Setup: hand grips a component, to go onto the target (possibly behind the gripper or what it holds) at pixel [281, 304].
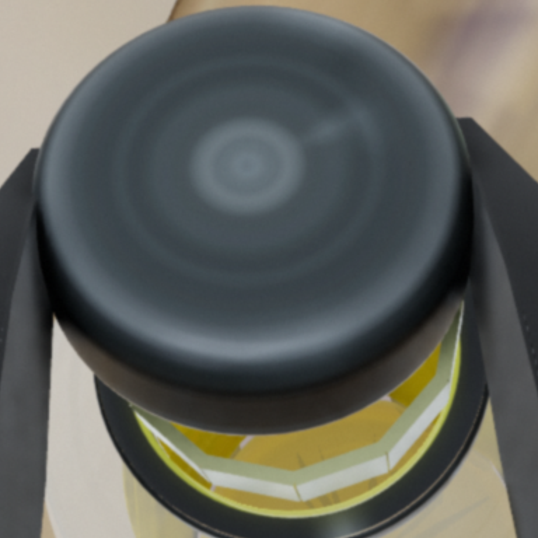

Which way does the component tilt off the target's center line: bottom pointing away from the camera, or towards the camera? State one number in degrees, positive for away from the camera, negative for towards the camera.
-11
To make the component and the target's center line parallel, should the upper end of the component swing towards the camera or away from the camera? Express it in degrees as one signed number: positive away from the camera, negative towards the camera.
-11
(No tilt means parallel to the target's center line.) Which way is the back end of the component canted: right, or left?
It's canted right.
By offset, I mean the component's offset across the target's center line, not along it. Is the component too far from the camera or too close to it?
Too far from the camera, by 5.5 mm.
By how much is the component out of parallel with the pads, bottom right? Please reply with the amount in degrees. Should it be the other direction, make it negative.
0
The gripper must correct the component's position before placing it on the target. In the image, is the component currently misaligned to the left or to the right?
To the left
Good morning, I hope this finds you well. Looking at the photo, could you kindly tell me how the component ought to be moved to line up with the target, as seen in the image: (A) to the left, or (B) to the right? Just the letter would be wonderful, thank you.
B
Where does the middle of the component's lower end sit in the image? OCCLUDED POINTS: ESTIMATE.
(254, 239)
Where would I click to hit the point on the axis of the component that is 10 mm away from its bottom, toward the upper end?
(249, 185)
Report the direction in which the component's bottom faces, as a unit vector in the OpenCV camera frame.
[0.11, 0.52, 0.85]
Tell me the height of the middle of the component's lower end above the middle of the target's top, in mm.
5.3 mm
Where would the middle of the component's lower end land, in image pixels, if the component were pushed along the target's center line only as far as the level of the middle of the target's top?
(259, 255)
